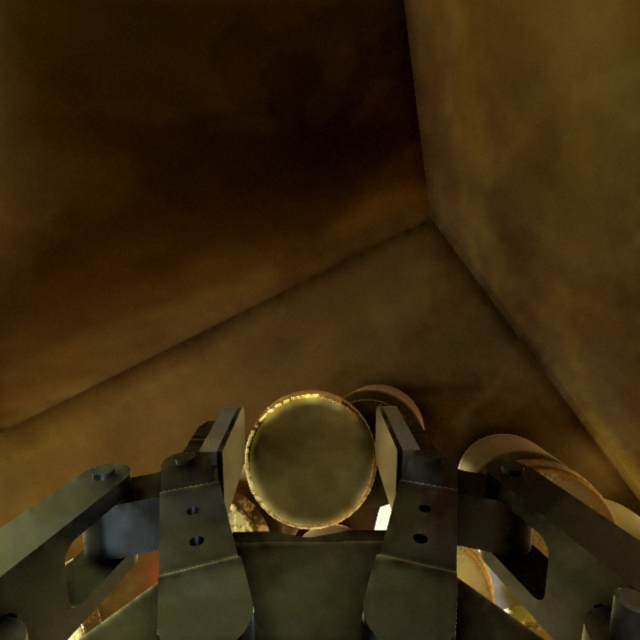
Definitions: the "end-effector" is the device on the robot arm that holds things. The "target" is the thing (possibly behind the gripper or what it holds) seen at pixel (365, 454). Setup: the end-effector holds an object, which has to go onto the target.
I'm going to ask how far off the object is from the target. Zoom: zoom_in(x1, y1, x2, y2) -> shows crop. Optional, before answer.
zoom_in(170, 280, 510, 620)
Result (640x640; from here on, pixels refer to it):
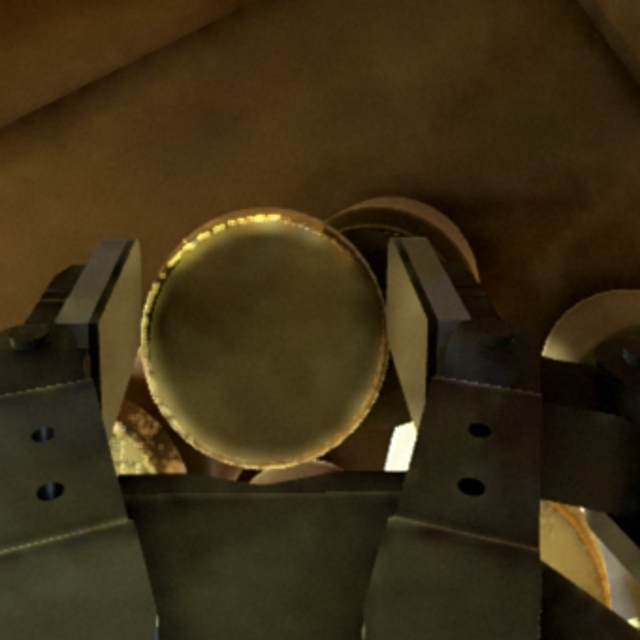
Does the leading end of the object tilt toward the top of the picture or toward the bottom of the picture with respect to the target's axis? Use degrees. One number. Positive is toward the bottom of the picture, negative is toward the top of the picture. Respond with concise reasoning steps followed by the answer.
Leading end at (265, 330)
10 mm back along its center line: (265, 338)
If it were straight, that would be at (253, 340)
The difference has a component of 3.1 px toward the top of the picture
At about 5.17 px/mm, that's 3.1 / 5.17 = 0.6 mm
Its tail end leans asin(0.6 / 10) = 3° that way, so its leading end points toward the bottom of the picture
So: +3
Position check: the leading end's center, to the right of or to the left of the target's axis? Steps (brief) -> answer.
Leading end at (265, 330), target at (367, 329)
Gap along the axis ≈ 14.1 mm
Pushed straight on, it lands at (280, 316)
Its miss has a component of 87.4 px to the left
Scale that way ≈ 4.38 px/mm
Offset = 87.4 / 4.38 = 20.0 mm
So: left
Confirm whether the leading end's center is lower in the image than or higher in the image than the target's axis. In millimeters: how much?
higher, 1.8 mm
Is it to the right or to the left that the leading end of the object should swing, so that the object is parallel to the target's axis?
right
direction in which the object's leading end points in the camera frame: [-0.01, 0.16, 0.99]
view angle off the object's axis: 9 degrees
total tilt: 14 degrees
